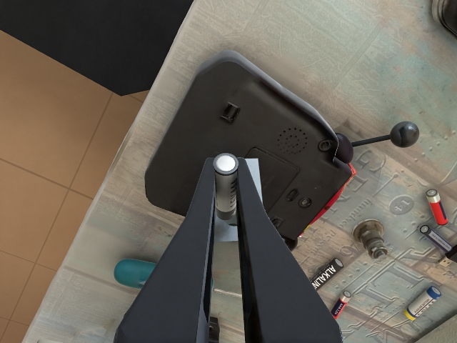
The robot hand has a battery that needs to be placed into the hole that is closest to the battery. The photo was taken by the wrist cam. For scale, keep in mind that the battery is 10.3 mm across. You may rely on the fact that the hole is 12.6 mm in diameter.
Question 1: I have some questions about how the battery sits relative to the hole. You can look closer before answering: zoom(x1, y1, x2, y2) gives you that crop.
zoom(160, 150, 260, 250)
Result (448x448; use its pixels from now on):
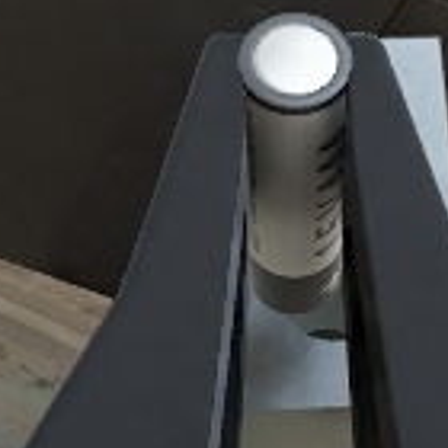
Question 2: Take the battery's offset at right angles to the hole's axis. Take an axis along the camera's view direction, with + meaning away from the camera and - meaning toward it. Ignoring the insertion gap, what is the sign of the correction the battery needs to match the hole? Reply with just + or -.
+
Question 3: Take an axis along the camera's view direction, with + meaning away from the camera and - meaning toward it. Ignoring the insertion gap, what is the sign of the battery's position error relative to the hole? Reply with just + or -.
-
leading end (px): [294, 279]
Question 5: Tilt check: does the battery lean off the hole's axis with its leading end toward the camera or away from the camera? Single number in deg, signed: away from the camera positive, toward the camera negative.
-1
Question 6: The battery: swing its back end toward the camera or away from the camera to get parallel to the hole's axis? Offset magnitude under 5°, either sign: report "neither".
neither
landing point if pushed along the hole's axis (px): [293, 315]
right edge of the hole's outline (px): [387, 294]
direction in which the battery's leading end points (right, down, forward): [-0.01, 0.54, 0.84]
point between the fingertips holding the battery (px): [294, 67]
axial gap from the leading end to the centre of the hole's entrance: 10.0 mm
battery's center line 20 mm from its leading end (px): [294, 192]
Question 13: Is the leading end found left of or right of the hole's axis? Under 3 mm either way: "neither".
left
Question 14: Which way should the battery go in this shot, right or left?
It should go right.
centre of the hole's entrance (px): [333, 291]
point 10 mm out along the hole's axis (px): [336, 254]
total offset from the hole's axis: 5.7 mm
